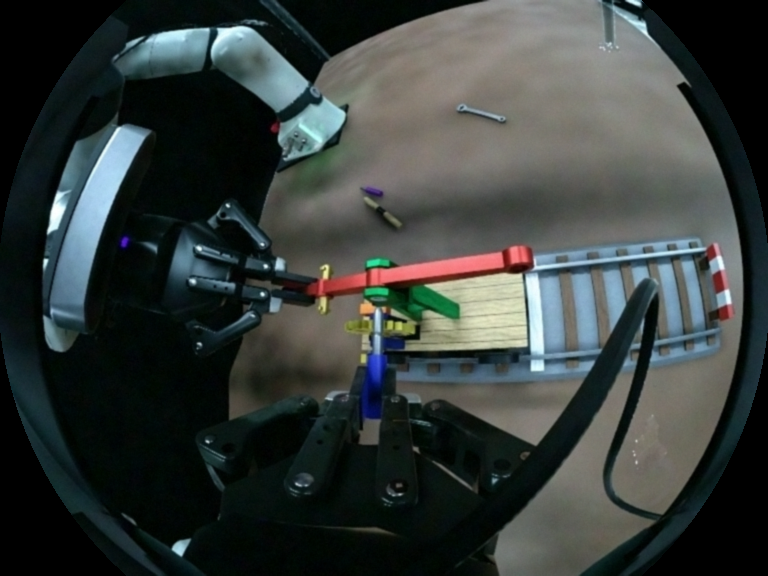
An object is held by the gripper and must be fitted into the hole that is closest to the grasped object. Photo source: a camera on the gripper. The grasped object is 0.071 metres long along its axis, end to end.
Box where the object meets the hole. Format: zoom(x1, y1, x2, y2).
zoom(320, 270, 420, 370)
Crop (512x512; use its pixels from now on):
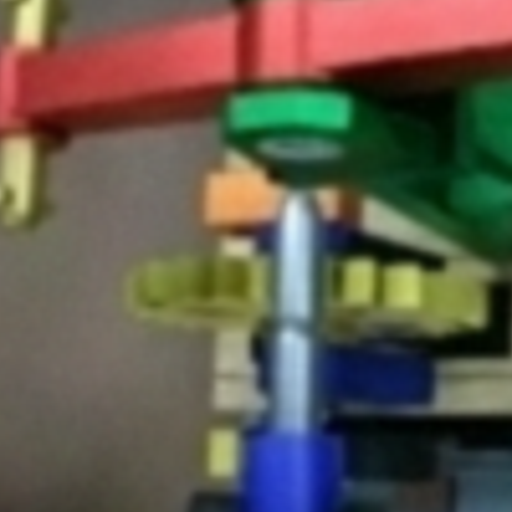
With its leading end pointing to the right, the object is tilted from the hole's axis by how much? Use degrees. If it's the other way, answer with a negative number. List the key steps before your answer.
Leading end at (300, 195)
30 mm back along its center line: (294, 426)
If it were straight, that would be at (291, 428)
The difference has a component of 3.1 px to the right
At about 8.01 px/mm, that's 3.1 / 8.01 = 0.4 mm
Its tail end leans asin(0.4 / 30) = 1° that way, so its leading end points to the left
So: -1
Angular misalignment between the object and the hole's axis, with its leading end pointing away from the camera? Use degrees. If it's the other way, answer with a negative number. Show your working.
If it were straight, the object would be seen about 79° from end-on
It's seen about 74° from end-on
Its tail end leans 79 - 74 = 5° nearer to the camera, so its leading end points further from the camera
So: 5
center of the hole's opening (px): (301, 148)
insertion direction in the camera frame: [0.04, -0.96, 0.27]
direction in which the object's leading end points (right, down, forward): [0.02, -0.94, 0.35]
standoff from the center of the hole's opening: 8.3 mm
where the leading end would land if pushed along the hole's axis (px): (303, 133)
